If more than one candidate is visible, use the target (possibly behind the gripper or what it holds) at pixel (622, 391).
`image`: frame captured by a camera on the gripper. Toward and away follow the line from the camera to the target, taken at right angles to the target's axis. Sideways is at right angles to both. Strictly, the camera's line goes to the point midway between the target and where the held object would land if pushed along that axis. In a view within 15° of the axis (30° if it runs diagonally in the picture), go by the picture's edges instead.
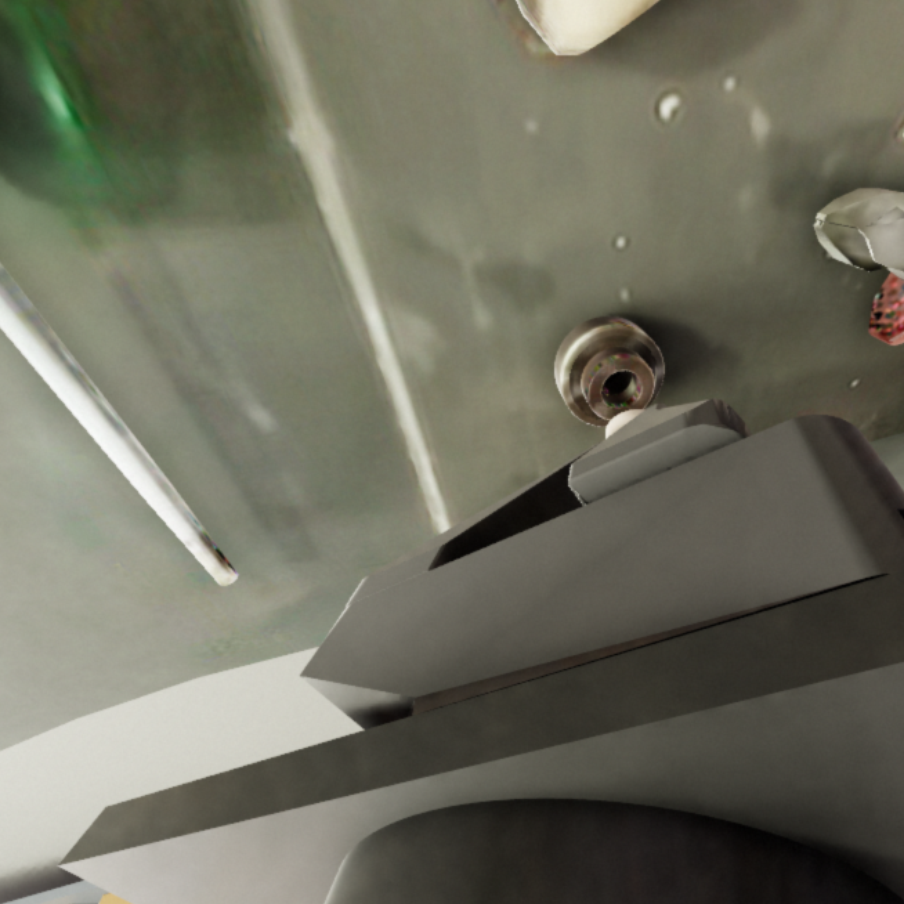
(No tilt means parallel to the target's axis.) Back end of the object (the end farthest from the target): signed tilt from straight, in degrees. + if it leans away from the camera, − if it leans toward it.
7°
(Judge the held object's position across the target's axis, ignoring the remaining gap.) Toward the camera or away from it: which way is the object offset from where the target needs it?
Away
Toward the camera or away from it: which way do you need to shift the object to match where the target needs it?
Toward
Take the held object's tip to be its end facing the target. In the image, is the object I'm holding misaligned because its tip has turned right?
Yes
